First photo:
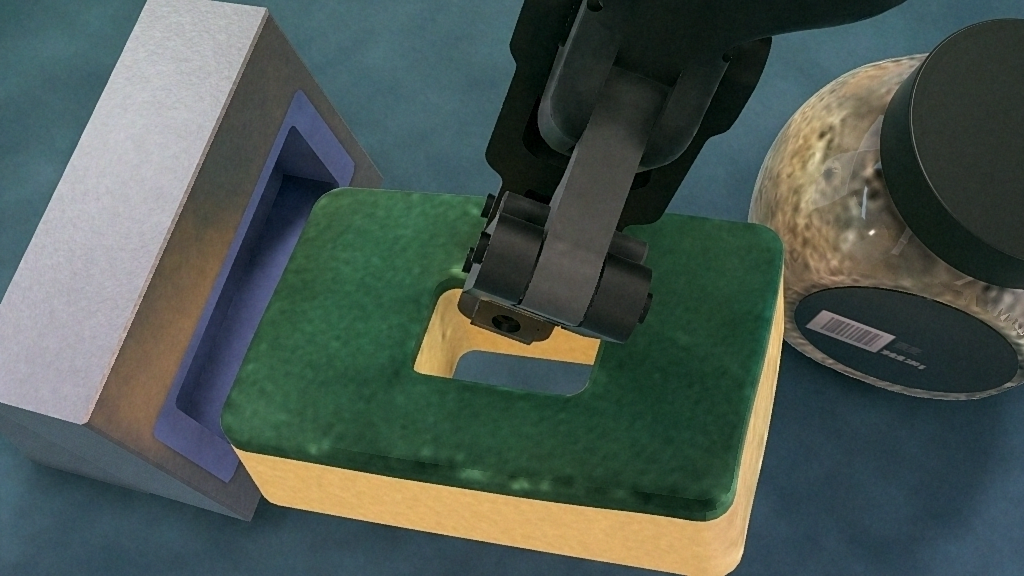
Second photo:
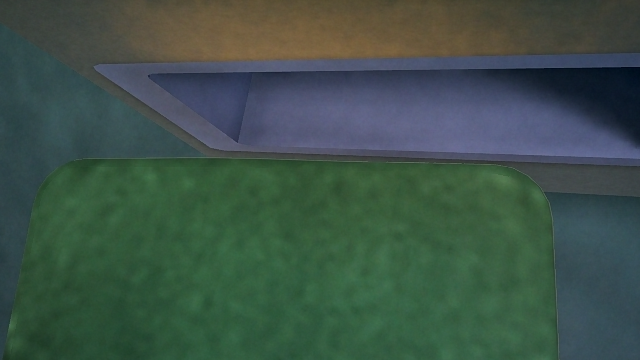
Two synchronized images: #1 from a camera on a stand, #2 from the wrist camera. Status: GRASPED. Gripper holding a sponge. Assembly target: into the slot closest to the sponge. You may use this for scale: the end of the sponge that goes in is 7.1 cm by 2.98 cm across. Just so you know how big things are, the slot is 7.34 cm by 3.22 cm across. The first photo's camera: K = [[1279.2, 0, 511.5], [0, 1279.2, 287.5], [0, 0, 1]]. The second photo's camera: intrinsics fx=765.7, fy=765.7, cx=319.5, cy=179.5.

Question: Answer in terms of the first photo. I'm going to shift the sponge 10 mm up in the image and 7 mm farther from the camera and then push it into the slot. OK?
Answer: Not yet. Swing the sponge's tail end 5° down in the image and 3° closer to the camera, pivoting on its leading end. Twist it 14° counterclockwise, as seen from its tail end. Then make that move, and guide it straight in.
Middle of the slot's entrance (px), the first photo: (263, 286)
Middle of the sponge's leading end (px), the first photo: (287, 336)
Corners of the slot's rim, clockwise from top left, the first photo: (292, 122), (340, 186), (235, 448), (172, 405)
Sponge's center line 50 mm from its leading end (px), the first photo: (490, 363)
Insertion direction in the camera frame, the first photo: [-0.92, -0.19, 0.34]
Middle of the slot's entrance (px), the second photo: (396, 115)
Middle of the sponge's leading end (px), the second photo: (302, 186)
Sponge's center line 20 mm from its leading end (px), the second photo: (291, 319)
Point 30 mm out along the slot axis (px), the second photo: (365, 309)
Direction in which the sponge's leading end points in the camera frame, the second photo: [0.08, -0.96, 0.28]
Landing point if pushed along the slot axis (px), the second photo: (317, 105)
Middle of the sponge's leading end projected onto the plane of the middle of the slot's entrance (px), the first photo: (239, 325)
